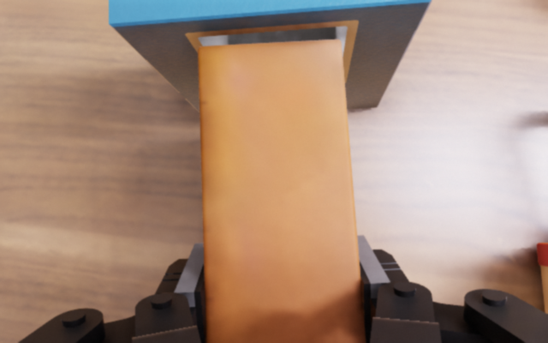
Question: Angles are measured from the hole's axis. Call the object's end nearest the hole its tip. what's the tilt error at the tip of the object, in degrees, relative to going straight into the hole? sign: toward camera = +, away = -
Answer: -3.0°

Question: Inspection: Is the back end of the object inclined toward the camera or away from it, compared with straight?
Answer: The back end is inclined 3.0° toward the camera.

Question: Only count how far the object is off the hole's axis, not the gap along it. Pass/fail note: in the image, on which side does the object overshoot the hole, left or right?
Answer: Left

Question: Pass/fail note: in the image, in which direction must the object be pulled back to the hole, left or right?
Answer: Right

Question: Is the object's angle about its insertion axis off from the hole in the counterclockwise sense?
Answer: No.

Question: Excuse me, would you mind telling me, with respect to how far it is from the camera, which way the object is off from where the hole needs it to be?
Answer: Too near the camera

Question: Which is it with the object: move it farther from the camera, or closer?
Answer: Move it farther from the camera, 2 mm.

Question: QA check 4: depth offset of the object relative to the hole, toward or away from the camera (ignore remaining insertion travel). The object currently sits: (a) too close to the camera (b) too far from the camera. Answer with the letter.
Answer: a
